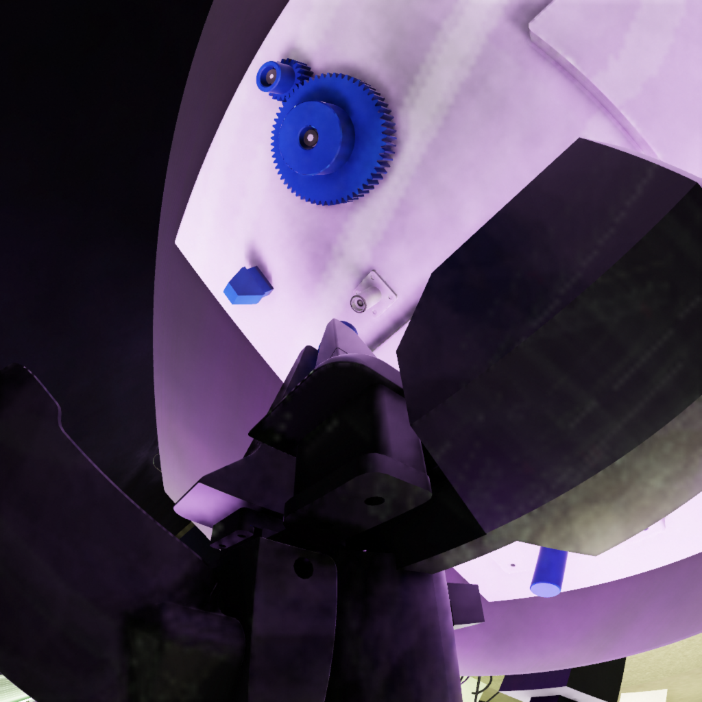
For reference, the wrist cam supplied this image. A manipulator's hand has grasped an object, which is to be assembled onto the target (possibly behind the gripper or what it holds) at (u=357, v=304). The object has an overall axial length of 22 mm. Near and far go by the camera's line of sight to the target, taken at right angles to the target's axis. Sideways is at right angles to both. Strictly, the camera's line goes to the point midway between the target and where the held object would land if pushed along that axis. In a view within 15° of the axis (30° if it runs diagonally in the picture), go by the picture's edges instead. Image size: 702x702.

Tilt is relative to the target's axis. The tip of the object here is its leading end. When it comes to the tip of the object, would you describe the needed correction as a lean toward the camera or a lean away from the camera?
Toward
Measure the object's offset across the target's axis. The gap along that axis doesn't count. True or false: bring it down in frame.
False
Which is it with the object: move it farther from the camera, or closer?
Move it closer to the camera, 5.8 mm.
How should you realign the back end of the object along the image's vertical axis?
Tilt it up
